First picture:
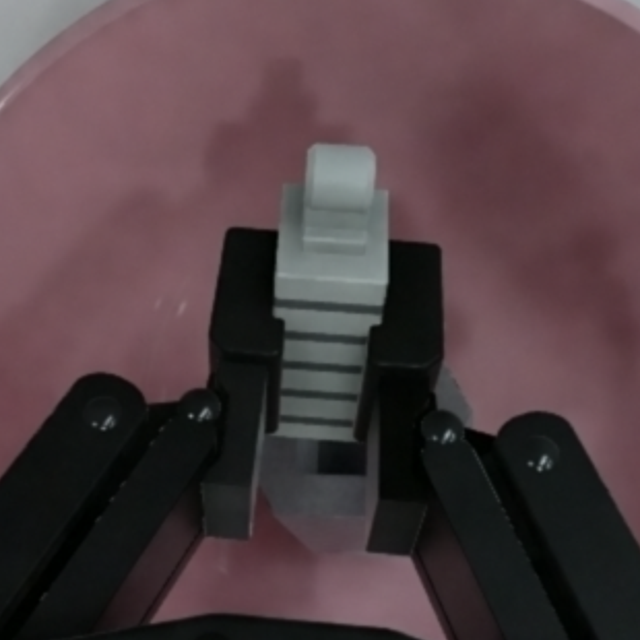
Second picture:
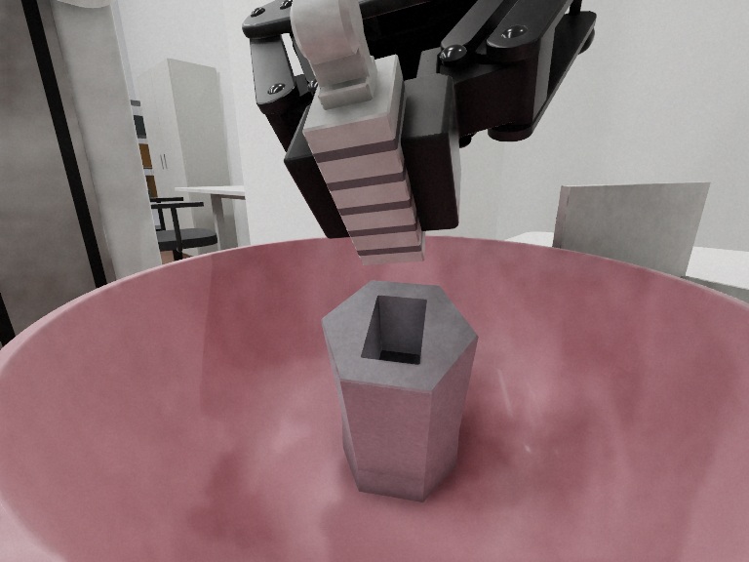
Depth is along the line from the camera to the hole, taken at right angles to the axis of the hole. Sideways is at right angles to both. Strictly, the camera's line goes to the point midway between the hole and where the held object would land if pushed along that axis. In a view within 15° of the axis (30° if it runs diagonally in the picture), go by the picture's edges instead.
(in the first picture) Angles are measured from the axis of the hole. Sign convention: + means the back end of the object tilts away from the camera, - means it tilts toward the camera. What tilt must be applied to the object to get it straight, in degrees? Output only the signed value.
-14

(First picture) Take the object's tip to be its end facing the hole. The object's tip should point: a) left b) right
b

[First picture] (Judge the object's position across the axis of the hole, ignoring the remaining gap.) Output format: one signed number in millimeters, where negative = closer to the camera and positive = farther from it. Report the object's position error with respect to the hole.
-2

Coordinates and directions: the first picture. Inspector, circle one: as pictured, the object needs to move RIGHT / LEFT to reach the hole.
Right

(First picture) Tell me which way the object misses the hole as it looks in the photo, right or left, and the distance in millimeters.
Left, 1 millimeter
